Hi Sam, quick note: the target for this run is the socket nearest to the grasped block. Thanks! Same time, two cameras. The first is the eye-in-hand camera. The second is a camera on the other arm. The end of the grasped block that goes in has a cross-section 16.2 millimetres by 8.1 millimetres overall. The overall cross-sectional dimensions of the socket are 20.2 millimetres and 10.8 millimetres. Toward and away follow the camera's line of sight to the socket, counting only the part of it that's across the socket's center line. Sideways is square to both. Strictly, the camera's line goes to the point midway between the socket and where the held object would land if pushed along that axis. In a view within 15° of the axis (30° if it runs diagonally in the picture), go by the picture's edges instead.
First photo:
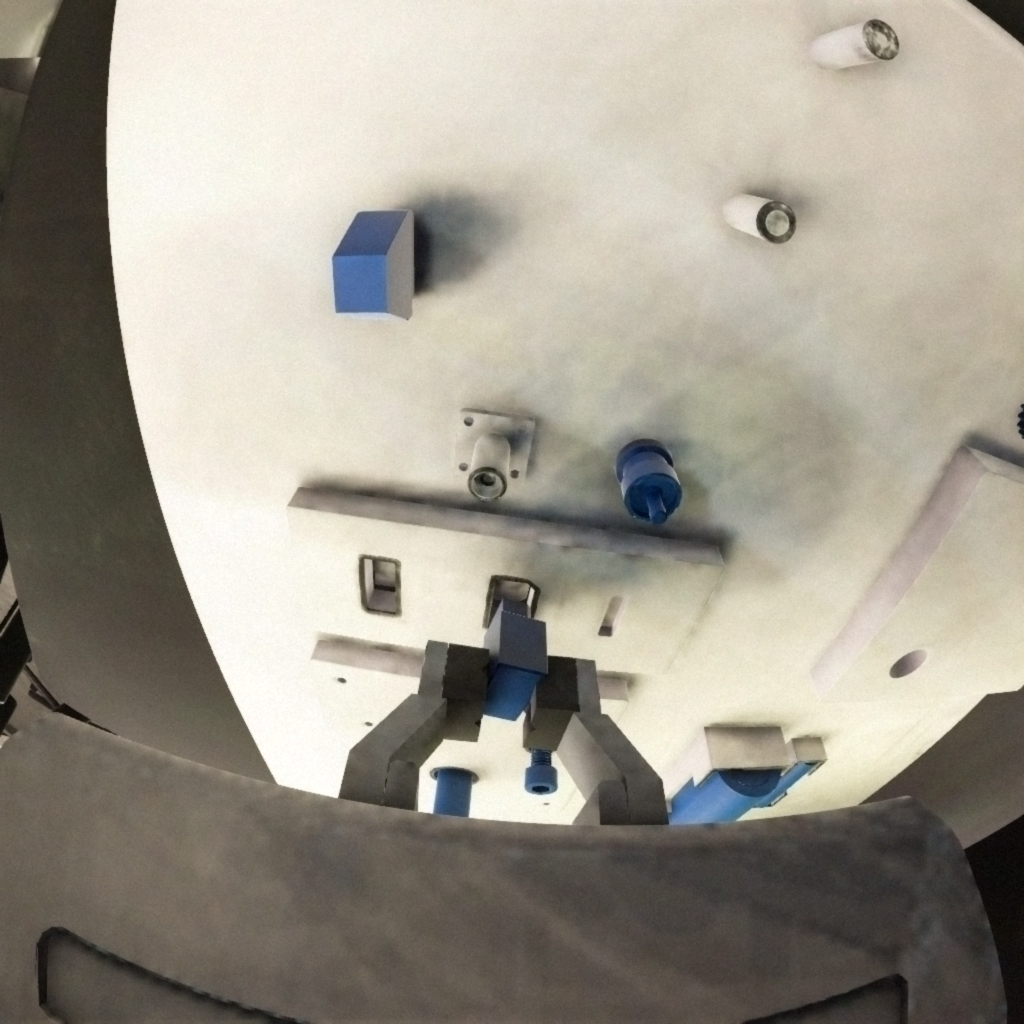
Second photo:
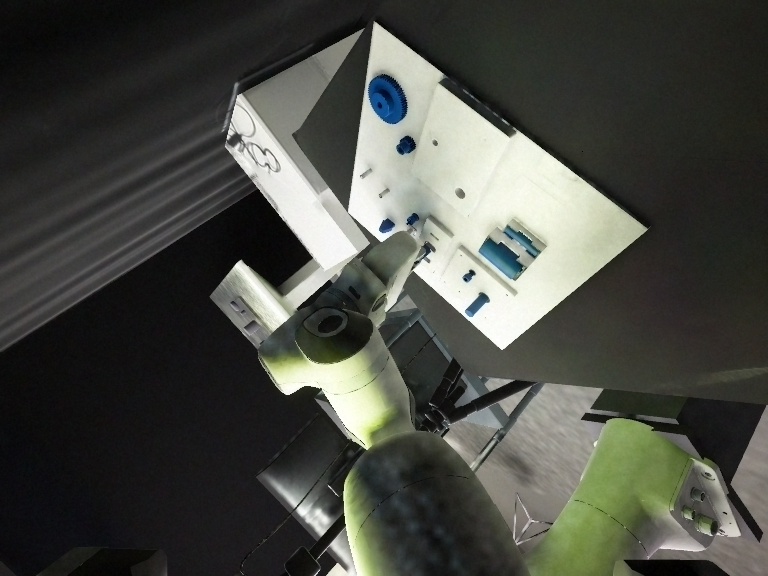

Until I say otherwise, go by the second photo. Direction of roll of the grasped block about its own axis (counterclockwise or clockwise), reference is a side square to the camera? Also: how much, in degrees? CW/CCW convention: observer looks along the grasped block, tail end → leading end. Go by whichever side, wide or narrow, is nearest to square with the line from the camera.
Hard to tell from this view: probably between 10 deg clockwise and 34 deg counterclockwise. I'd look again from closer, or from another side.
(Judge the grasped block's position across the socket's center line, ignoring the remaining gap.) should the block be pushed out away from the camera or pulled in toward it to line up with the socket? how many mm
pulled in toward the camera, 0.8 mm
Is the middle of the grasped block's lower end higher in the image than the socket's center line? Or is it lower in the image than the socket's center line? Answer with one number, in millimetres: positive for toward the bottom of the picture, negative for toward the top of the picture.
-0.4
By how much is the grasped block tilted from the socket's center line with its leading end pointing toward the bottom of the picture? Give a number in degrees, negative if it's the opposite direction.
+3
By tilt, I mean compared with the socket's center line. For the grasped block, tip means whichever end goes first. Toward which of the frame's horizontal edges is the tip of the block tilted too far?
Toward the bottom edge
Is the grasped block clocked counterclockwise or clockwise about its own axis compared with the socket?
clockwise
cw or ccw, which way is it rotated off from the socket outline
cw
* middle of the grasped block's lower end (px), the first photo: [507, 621]
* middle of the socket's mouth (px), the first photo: [510, 607]
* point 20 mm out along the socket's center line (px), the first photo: [507, 665]
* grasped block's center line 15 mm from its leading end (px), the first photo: [506, 664]
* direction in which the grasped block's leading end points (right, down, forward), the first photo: [0.02, -0.56, 0.83]
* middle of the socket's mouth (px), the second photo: [430, 246]
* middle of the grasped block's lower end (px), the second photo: [427, 248]
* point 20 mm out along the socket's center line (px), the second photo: [422, 253]
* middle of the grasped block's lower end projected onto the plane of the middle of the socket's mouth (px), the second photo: [429, 246]
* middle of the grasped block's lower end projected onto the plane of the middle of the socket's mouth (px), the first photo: [508, 605]
